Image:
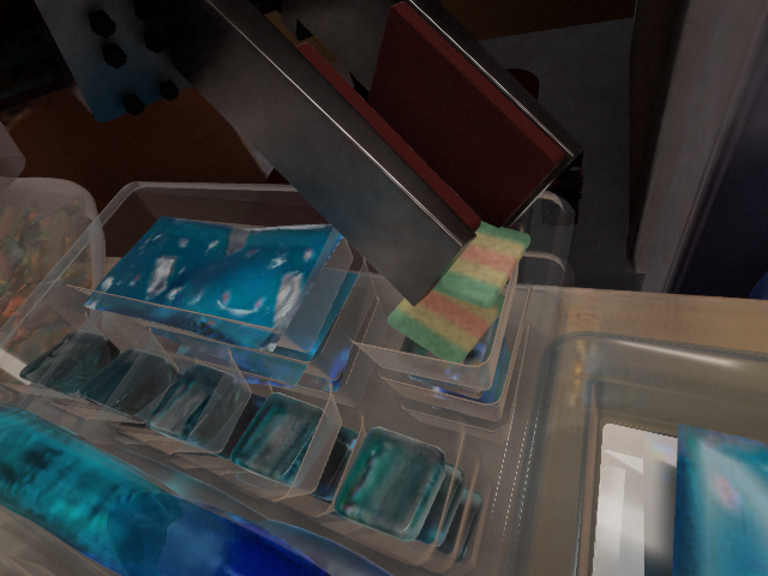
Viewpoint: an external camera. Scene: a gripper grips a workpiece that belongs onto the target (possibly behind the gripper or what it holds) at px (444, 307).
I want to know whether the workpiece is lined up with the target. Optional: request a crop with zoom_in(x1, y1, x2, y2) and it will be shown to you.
zoom_in(310, 130, 630, 450)
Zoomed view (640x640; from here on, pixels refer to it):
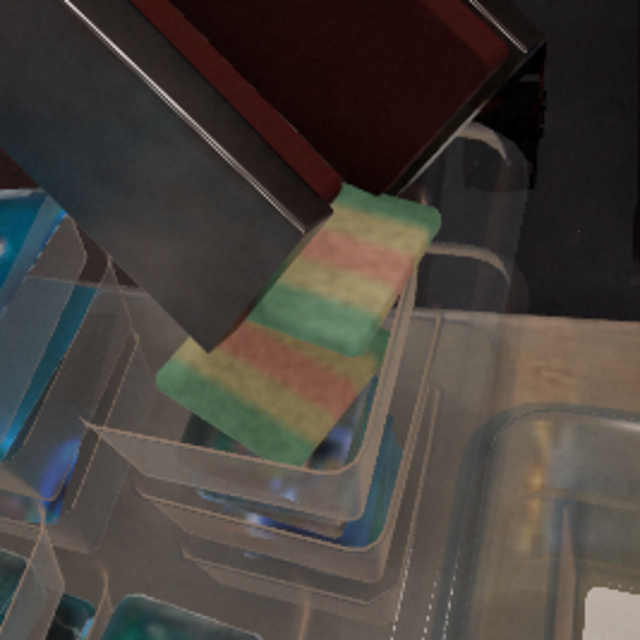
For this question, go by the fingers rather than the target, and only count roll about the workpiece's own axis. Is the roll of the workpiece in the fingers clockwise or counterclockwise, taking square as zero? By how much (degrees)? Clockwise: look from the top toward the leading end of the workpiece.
counterclockwise, 13.4 degrees
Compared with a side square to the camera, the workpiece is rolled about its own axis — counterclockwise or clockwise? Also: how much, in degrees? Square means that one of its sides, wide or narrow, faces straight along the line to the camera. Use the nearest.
clockwise, 26.5 degrees
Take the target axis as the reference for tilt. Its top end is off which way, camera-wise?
Away from the camera.
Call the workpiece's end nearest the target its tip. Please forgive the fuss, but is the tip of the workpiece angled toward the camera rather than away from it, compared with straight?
Yes
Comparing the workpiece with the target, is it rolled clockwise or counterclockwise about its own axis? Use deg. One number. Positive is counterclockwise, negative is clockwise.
11.0
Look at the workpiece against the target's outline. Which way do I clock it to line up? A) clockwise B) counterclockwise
A
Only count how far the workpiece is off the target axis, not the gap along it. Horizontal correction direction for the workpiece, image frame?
left
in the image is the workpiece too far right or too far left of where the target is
too far right
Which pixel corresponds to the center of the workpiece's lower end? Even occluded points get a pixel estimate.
(303, 260)
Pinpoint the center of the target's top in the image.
(269, 356)
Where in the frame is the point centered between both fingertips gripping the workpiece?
(361, 197)
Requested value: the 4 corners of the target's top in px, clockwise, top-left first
(252, 259), (398, 332), (289, 470), (148, 378)
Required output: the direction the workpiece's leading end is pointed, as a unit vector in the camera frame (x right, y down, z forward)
[0.13, 0.68, 0.72]
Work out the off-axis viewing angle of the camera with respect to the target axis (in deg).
33.6 degrees
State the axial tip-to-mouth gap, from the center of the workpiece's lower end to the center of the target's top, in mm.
16 mm
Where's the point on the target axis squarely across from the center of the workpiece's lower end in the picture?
(241, 275)
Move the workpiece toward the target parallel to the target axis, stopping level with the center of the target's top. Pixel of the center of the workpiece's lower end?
(324, 343)
